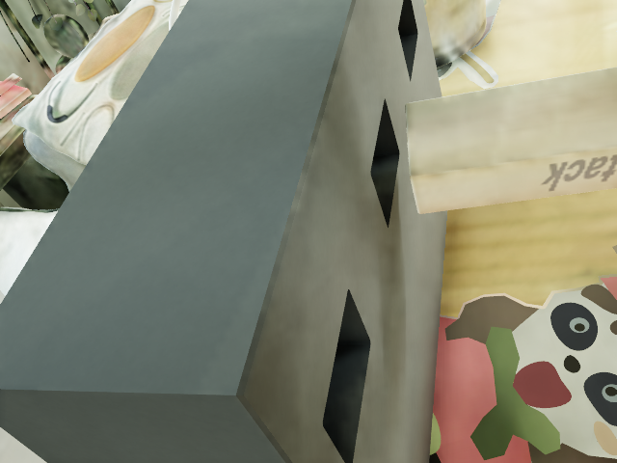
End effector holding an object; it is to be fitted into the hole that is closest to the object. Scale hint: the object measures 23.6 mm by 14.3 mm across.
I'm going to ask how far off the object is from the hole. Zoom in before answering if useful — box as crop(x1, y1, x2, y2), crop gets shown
crop(287, 0, 617, 330)
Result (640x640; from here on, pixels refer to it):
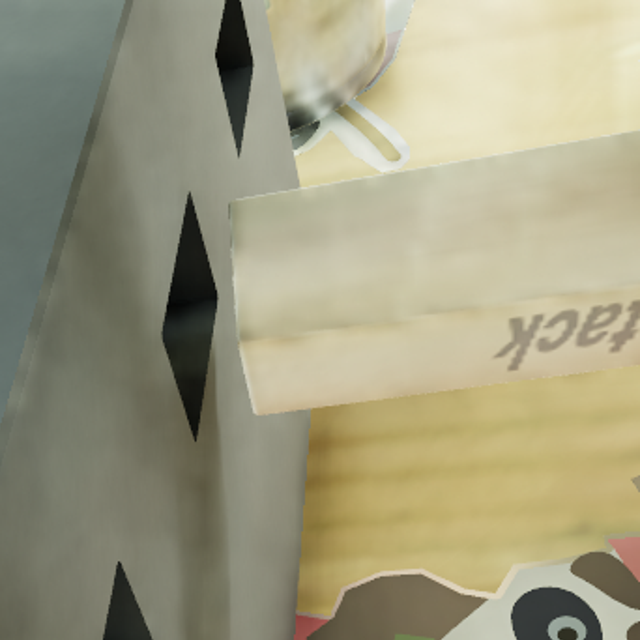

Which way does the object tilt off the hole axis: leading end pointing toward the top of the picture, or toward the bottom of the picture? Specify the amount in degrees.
down, 2.7 degrees

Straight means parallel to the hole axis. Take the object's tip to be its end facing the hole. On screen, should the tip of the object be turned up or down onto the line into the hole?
up

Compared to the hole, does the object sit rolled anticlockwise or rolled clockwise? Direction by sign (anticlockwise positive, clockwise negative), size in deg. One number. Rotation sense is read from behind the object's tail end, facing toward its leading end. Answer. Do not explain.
7.3

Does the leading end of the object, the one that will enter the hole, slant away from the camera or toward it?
toward

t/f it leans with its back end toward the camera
false

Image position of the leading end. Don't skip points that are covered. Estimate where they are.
(240, 307)

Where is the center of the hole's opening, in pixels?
(192, 314)

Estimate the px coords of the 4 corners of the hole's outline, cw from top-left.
(189, 187), (218, 296), (195, 445), (161, 335)

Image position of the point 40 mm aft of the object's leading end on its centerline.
(588, 254)

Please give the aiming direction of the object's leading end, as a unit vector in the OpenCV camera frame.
[-0.96, 0.13, 0.24]

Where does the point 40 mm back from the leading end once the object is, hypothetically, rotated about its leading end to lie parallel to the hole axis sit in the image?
(595, 270)

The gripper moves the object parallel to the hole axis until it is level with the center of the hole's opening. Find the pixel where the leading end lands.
(192, 312)
